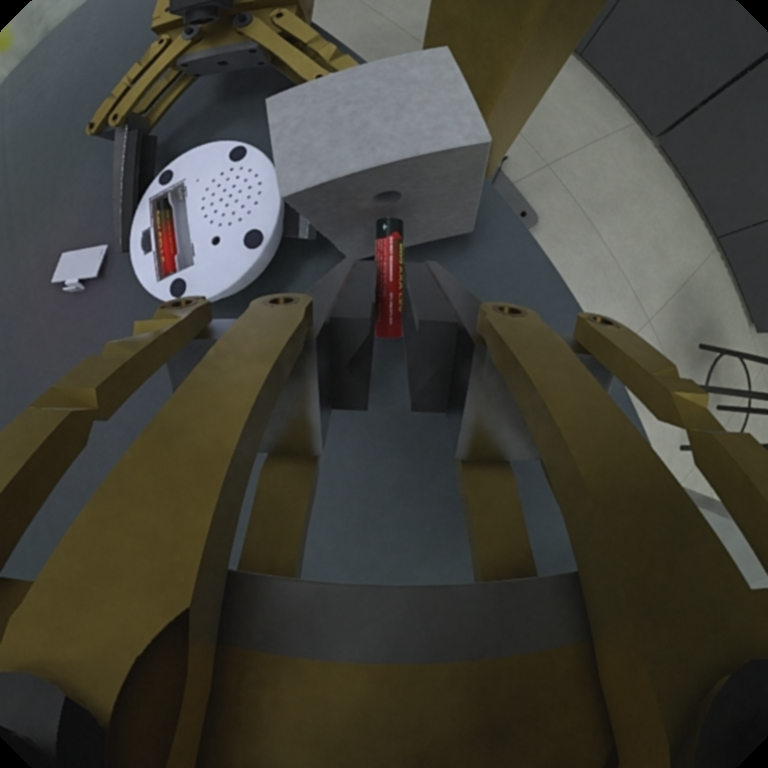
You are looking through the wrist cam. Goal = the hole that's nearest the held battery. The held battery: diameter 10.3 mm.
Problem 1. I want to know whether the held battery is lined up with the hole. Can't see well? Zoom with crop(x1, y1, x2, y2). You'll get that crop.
crop(330, 150, 490, 310)
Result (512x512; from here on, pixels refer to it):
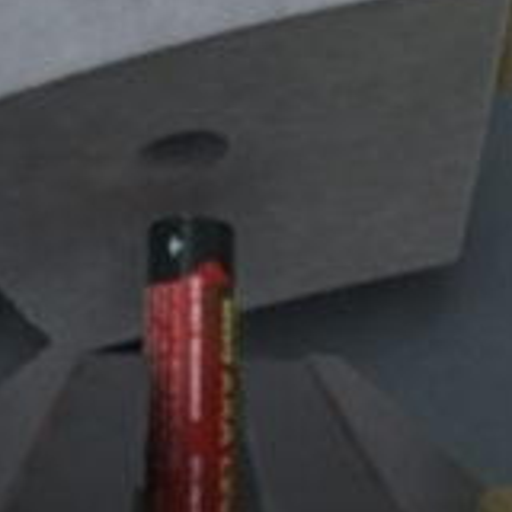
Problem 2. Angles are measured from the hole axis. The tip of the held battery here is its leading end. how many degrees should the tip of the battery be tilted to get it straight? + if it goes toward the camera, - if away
-9°
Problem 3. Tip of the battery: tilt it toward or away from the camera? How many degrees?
Away, 9°
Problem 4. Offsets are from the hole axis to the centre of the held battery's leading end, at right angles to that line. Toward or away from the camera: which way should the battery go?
Toward the camera
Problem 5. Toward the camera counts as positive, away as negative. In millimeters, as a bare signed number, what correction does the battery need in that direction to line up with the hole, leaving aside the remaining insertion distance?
8.1
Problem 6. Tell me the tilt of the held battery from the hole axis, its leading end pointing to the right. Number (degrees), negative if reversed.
14
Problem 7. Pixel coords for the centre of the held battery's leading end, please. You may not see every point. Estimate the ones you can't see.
(190, 217)
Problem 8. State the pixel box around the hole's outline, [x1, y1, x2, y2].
[129, 130, 229, 178]
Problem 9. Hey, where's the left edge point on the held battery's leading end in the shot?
(145, 218)
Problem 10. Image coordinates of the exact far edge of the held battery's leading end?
(194, 227)
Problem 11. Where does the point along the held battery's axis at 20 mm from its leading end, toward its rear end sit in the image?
(189, 387)
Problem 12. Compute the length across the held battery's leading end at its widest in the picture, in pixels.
90 px
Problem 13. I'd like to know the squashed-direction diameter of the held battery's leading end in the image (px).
20 px
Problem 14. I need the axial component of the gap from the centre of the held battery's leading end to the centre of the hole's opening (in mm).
4.3 mm
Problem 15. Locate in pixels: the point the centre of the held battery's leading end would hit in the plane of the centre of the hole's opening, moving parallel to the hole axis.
(182, 185)
